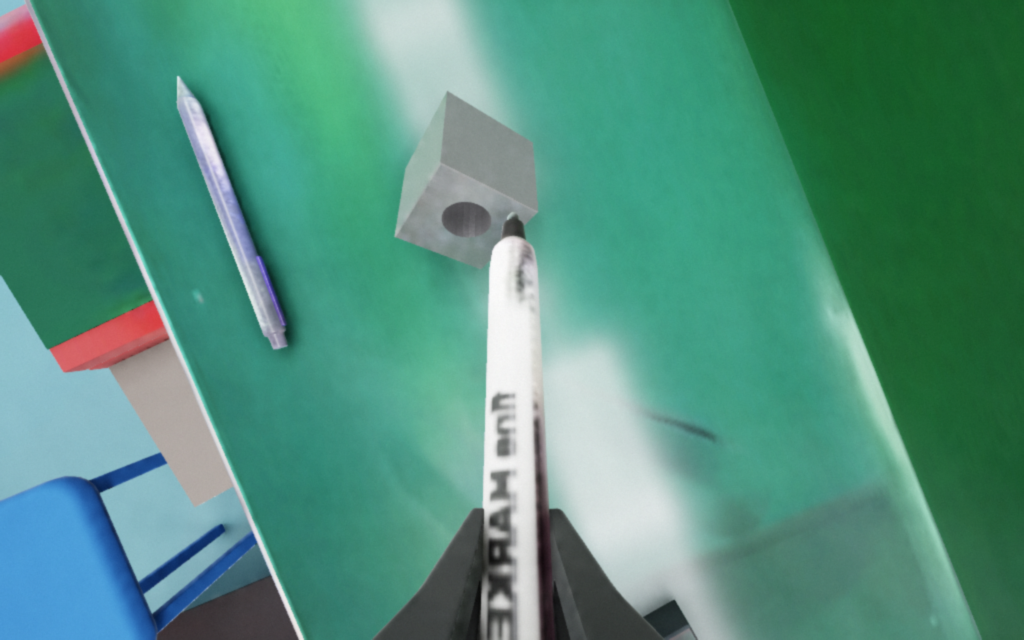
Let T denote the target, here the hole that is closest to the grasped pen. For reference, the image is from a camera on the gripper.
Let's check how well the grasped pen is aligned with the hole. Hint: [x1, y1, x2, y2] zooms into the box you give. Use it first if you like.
[390, 120, 650, 380]
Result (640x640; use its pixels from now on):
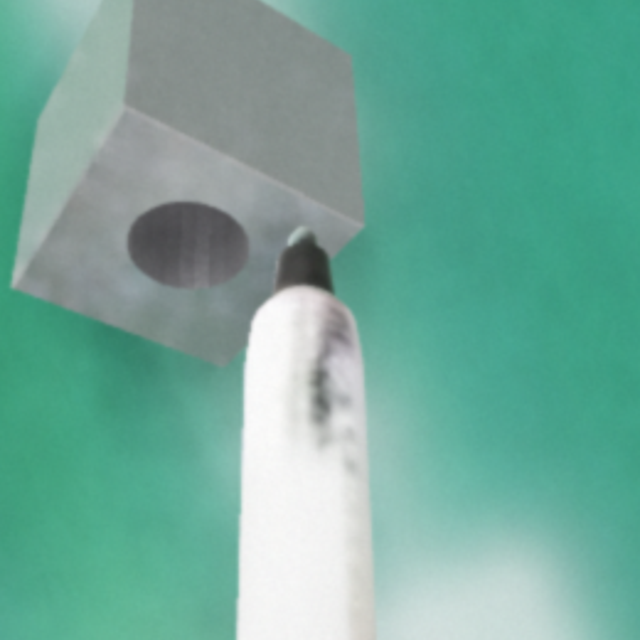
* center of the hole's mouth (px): (188, 247)
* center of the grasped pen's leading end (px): (303, 231)
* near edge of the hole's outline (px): (185, 201)
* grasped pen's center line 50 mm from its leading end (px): (306, 516)
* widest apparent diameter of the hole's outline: 124 px
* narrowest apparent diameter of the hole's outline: 87 px
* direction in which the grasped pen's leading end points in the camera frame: [-0.01, -0.86, 0.51]
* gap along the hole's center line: 4.2 mm
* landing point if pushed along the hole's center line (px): (302, 211)

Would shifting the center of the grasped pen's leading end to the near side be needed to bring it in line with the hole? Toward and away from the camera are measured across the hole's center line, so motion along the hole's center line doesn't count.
no

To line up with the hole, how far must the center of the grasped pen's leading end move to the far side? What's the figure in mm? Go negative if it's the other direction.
8.4

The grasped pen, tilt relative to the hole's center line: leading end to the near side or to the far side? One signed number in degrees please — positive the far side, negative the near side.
1

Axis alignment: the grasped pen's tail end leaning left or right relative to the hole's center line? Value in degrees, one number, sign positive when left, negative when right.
1
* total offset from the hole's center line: 19.8 mm
